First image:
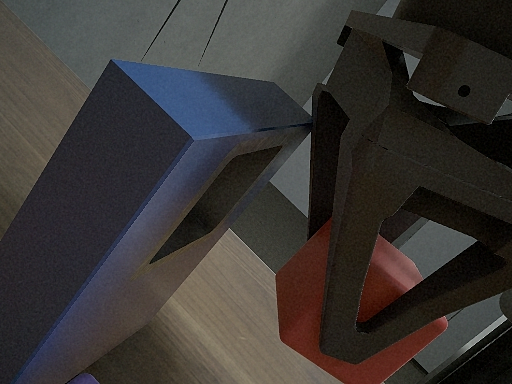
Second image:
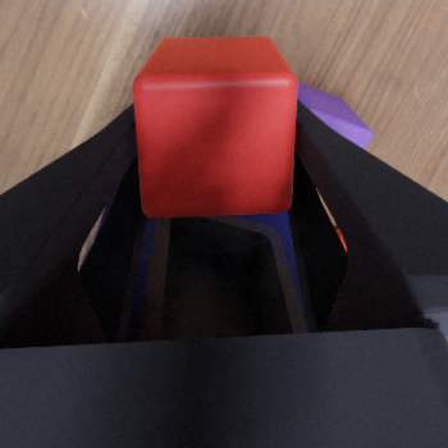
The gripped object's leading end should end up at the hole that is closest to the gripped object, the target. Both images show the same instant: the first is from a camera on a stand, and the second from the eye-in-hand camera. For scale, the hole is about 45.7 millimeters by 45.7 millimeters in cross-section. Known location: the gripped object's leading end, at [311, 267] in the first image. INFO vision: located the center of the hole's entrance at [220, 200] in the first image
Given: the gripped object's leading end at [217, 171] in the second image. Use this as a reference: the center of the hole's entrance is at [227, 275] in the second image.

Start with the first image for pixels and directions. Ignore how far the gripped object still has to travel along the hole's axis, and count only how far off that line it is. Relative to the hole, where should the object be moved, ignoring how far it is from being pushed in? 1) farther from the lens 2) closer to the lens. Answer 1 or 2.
2
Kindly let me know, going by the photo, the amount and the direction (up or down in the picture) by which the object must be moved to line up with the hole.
Down, 5.3 mm
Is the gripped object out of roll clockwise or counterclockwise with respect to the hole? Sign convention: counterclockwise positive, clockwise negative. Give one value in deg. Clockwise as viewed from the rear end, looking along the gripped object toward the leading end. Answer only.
-4
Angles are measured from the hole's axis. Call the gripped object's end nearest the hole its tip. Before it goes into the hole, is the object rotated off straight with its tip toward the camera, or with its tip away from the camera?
It's rotated with its tip toward the camera.
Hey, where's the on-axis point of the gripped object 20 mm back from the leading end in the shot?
[351, 296]
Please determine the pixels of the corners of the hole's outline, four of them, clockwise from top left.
[233, 156], [285, 144], [212, 231], [145, 266]
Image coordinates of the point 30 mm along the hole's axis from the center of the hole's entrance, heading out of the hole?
[286, 264]
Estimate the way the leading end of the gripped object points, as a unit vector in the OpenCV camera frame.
[-0.77, -0.59, -0.25]
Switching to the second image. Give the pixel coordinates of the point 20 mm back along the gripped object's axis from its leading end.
[217, 116]
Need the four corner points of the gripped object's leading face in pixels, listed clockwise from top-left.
[165, 139], [268, 136], [291, 216], [142, 222]
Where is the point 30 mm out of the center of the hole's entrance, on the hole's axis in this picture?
[263, 210]
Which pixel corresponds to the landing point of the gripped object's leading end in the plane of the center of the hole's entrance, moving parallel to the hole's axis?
[175, 254]
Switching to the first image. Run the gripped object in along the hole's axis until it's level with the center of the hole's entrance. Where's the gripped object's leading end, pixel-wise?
[239, 197]
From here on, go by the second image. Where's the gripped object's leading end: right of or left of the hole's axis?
Left
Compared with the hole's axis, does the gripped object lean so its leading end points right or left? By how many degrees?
23° right
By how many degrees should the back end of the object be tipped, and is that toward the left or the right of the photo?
23°, toward the right.
